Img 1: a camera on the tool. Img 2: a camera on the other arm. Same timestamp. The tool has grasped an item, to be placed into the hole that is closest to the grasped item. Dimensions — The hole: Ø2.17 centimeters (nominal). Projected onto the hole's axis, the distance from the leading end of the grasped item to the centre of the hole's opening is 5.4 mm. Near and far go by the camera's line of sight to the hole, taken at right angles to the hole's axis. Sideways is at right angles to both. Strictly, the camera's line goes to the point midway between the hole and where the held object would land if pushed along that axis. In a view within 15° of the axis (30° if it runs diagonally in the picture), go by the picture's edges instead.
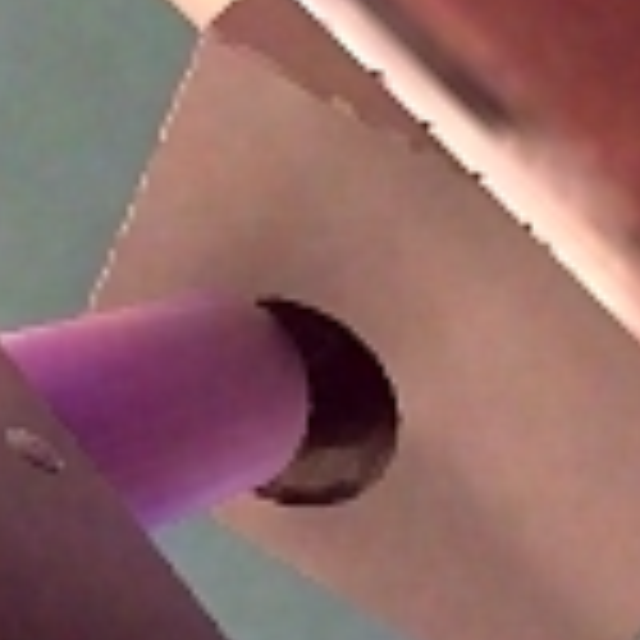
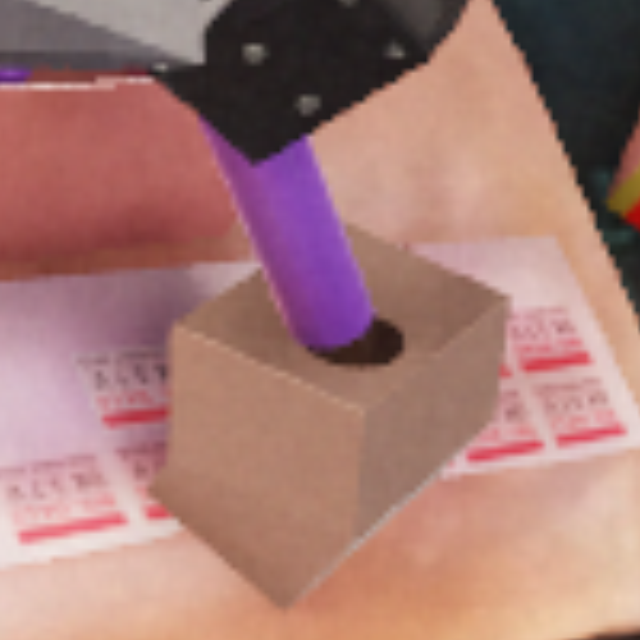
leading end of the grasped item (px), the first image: (222, 391)
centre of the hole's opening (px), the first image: (285, 405)
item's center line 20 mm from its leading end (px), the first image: (102, 429)
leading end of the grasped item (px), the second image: (332, 323)
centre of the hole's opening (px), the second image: (352, 338)
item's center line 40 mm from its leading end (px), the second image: (268, 162)
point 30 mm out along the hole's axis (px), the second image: (361, 216)
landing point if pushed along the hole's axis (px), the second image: (331, 344)
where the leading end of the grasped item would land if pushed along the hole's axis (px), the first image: (245, 362)
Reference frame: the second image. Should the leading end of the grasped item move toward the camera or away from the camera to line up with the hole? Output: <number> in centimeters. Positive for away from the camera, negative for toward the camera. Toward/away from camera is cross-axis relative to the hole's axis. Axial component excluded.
0.34
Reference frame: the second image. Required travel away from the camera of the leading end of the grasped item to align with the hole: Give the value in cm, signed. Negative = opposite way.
0.34
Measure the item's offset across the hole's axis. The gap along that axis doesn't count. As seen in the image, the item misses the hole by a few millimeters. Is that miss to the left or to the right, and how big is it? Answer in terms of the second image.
To the left, 4.2 mm
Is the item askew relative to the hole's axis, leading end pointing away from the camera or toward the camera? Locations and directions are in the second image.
away
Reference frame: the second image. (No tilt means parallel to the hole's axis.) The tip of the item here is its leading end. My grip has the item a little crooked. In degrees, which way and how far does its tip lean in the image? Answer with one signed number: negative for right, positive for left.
-20°
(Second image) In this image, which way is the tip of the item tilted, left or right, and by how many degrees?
Right, 20 degrees
